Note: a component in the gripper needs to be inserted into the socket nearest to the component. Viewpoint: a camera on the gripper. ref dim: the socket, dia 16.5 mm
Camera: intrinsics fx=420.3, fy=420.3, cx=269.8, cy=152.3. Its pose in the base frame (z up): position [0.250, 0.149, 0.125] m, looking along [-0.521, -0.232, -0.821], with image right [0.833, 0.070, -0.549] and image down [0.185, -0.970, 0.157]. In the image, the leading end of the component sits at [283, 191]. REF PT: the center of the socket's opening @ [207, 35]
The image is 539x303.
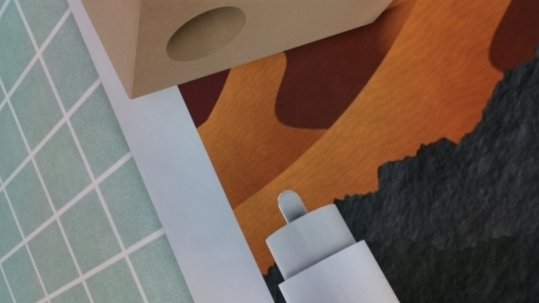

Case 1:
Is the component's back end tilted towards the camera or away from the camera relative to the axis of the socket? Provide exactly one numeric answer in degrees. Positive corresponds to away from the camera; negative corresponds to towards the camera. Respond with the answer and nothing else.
-9
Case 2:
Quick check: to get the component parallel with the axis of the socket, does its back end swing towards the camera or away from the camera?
Away
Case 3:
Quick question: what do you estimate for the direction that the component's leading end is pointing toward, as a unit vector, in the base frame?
[-0.68, 0.72, -0.13]
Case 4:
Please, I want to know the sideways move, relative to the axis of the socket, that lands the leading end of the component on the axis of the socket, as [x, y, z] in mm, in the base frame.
[-0.1, -0.1, -2.1]
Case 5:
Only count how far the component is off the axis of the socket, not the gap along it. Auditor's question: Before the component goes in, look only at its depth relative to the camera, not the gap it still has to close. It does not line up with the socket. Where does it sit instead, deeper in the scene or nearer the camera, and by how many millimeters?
Nearer the camera, 2 mm
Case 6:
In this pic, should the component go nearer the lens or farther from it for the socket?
Farther
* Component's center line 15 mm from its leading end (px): [326, 272]
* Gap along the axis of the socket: 32 mm
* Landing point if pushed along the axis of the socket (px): [199, 34]
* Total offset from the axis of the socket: 2 mm
